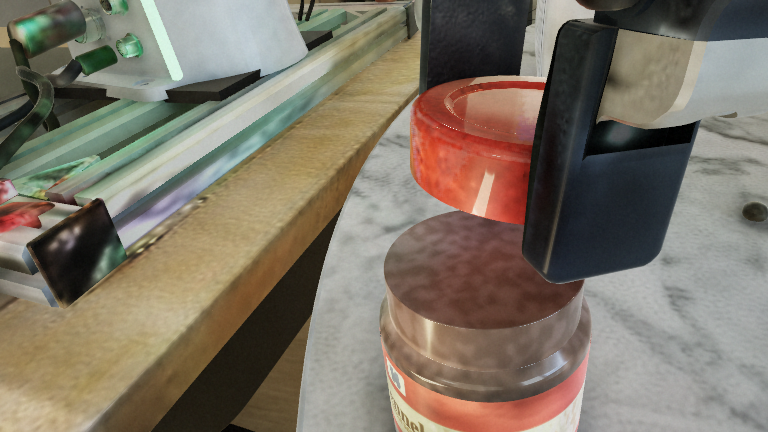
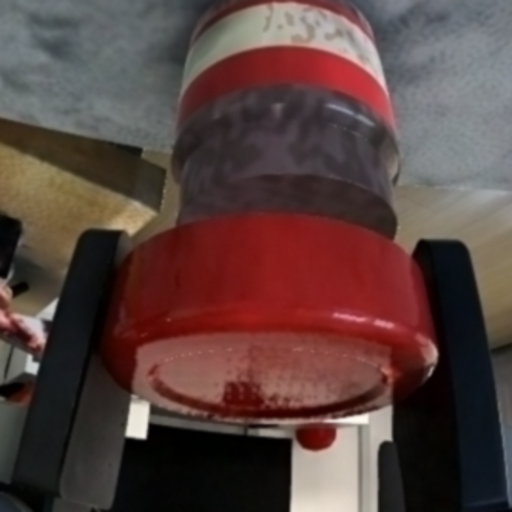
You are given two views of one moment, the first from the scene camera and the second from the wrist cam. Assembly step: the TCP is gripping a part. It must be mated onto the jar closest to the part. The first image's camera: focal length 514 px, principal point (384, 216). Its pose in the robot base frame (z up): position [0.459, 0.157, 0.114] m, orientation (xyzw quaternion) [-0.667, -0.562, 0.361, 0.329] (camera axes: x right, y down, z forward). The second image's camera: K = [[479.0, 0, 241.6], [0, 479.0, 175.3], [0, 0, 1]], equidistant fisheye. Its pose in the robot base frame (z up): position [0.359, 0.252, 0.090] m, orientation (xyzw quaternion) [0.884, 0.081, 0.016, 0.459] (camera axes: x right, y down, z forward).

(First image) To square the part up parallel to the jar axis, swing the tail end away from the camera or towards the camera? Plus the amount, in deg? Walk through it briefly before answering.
If it were straight, the part would be seen about 63° from end-on
It's seen about 66° from end-on
Its tail end leans 66 - 63 = 3° away from the camera, so its leading end points towards the camera
So: 3 degrees towards
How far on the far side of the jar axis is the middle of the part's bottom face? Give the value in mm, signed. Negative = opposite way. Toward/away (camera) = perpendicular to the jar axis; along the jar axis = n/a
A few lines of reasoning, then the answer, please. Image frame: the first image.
The first image: leading end at (522, 169), jar at (480, 259)
The second image: leading end at (269, 305), jar at (286, 238)
Let g be the gap along the axis, d the offset away from the first image's camera, and s the offset to the right in the first image
s ≈ 7.9 mm
In the first image it looks 17.5 mm out along the axis: 0.8 g + 0.6 d - 0.03 s = 17.5
In the second image it looks 9.6 mm out along the axis: 0.88 g - 0.24 d - 0.4 s = 9.6
Solving: g = 16.5 mm, d = 7.5 mm
So: 7.5
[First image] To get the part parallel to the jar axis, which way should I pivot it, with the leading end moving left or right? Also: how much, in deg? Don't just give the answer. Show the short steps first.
Leading end at (522, 169)
10 mm back along its center line: (529, 119)
If it were straight, that would be at (523, 120)
The difference has a component of 5.8 px right
At about 5.61 px/mm, that's 5.8 / 5.61 = 1.0 mm
Its tail end leans asin(1.0 / 10) = 6° that way, so its leading end points left
So: 6 degrees right
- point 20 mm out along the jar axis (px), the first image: (479, 171)
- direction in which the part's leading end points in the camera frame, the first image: [0.00, 0.87, 0.50]
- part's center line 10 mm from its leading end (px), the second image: (268, 371)
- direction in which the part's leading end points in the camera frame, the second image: [0.05, -0.74, 0.67]
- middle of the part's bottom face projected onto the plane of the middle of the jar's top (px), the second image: (271, 207)
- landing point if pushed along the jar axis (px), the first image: (520, 238)
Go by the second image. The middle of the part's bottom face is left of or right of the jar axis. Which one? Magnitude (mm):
2.6 mm left
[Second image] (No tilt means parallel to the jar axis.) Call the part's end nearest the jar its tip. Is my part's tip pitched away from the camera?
Yes.
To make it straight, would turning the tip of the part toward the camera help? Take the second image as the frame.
Yes
